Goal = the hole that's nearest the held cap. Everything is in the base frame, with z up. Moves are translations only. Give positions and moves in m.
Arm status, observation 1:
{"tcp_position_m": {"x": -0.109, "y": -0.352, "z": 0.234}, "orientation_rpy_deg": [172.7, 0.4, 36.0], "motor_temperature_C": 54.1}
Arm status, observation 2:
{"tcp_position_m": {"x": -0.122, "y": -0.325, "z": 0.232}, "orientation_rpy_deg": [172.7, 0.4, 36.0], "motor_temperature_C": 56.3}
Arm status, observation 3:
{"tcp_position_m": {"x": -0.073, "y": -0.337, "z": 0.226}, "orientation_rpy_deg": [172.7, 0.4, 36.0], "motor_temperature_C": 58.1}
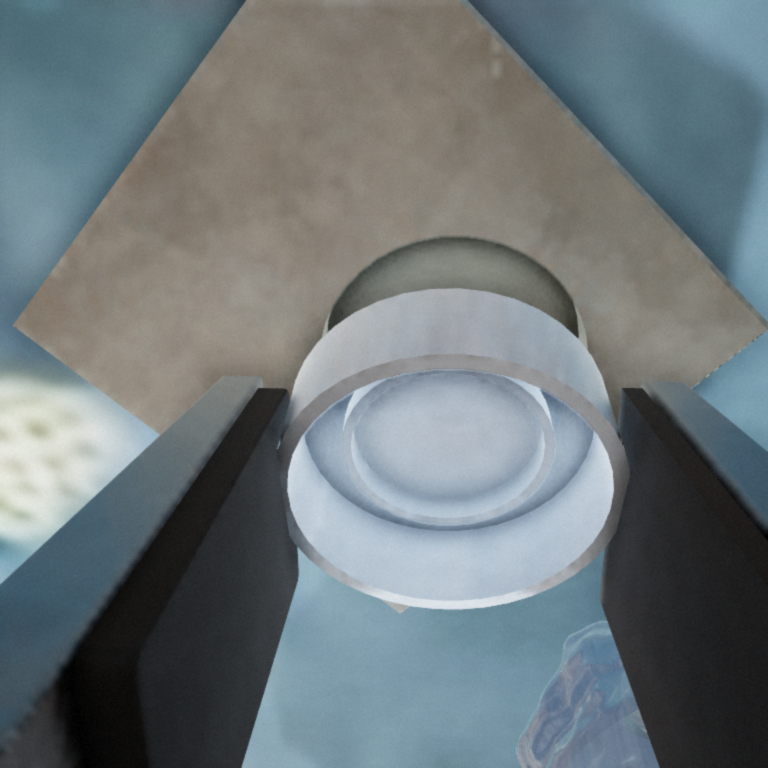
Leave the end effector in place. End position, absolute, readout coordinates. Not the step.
{"x": -0.073, "y": -0.337, "z": 0.226}
